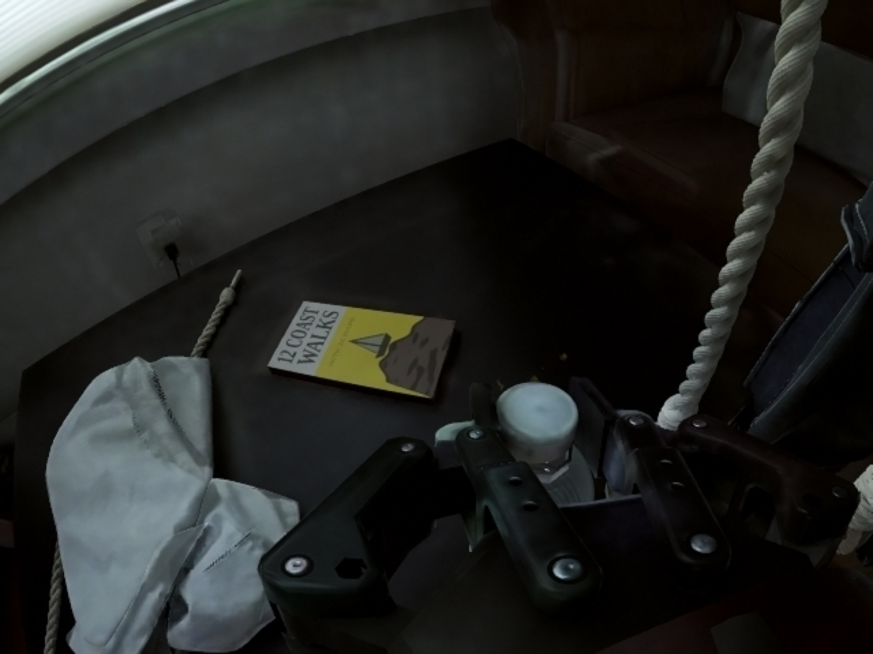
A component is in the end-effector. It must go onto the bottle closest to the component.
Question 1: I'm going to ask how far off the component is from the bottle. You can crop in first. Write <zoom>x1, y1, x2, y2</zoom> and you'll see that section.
<zoom>450, 390, 590, 530</zoom>
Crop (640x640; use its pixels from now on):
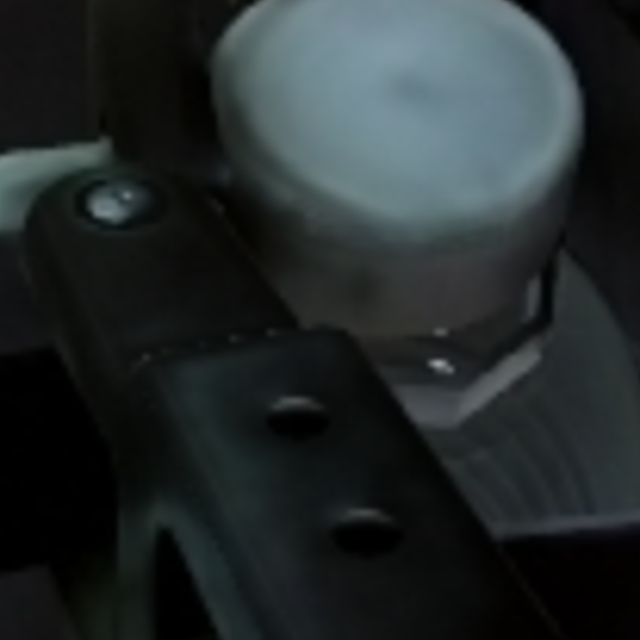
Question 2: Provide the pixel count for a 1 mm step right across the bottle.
12.4
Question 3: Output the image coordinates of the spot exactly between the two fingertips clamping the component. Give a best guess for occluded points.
(360,63)
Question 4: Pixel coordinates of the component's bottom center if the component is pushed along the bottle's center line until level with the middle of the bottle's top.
(376,211)
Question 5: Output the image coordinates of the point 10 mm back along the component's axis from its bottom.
(392,106)
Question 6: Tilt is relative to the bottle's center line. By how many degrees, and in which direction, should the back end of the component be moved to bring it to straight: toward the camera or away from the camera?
12.5°, toward the camera
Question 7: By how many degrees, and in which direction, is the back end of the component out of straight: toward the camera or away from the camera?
12.5°, away from the camera
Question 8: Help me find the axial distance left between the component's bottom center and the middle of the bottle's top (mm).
4 mm
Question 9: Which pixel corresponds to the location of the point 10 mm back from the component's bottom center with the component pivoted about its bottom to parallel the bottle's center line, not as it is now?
(391,130)
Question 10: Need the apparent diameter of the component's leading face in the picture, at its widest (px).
369 px
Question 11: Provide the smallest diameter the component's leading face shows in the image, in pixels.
281 px
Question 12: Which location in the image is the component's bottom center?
(380,191)
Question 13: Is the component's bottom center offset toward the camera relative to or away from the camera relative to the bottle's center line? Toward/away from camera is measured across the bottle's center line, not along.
away
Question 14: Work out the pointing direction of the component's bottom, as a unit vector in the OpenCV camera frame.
[0.05, 0.80, 0.60]
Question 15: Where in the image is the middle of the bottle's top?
(418,254)
